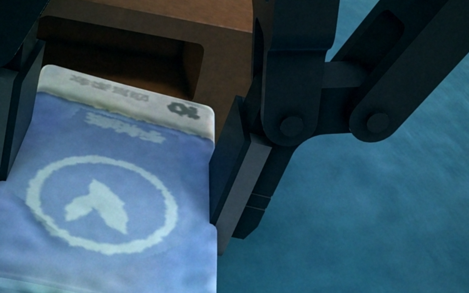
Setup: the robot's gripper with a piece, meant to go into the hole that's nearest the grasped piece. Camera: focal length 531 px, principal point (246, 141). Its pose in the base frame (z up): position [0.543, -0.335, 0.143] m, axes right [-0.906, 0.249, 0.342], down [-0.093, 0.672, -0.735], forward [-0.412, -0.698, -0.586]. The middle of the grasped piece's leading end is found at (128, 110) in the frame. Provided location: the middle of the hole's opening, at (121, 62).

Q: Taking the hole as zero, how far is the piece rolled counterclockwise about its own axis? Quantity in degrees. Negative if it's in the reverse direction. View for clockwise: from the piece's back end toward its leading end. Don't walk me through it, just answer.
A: -1
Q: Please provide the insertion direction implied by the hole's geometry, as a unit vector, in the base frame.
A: [0.00, -1.00, 0.00]
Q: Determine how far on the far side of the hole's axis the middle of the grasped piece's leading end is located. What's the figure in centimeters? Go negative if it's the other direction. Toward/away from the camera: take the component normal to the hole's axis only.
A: 0.02
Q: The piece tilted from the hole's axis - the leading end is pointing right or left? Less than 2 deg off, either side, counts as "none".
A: right
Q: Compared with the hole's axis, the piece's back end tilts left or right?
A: left
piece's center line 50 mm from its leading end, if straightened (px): (147, 234)
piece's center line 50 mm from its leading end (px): (104, 229)
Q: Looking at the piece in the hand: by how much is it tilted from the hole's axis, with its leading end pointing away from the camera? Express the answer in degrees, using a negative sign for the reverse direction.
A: 4
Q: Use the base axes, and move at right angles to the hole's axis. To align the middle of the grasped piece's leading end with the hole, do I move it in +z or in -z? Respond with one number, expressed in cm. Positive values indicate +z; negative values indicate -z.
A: 0.02
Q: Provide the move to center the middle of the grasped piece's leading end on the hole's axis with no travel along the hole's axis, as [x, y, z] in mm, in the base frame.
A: [0.0, 0.0, 0.2]
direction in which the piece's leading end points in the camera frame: [-0.05, -0.63, 0.77]
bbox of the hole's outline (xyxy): [27, 15, 204, 100]
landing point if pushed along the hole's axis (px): (121, 62)
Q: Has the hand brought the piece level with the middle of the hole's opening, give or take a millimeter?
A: no
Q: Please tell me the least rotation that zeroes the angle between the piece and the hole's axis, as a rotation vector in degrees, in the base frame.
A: [0, 0, 12]
